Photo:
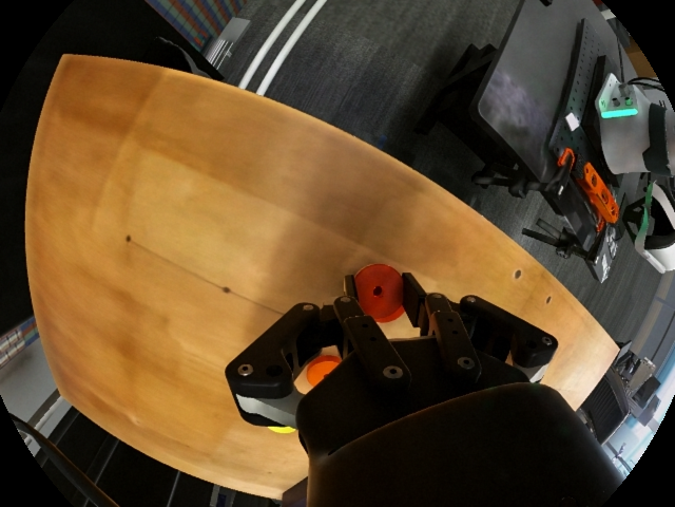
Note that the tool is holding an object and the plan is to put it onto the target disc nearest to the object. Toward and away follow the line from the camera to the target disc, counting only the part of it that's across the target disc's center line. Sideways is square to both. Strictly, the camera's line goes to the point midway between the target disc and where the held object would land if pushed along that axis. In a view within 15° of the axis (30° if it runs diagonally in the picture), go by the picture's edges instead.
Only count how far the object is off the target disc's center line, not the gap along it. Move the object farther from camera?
Yes
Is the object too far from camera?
No
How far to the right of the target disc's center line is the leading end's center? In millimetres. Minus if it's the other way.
-2
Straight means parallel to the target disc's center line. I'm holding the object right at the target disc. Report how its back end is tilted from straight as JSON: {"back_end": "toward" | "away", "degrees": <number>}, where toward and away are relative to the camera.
{"back_end": "toward", "degrees": 19}
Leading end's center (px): (376, 290)
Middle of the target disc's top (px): (386, 302)
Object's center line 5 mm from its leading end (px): (377, 291)
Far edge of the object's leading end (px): (389, 312)
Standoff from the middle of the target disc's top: 9 mm
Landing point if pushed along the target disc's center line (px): (373, 285)
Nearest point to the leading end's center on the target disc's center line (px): (389, 308)
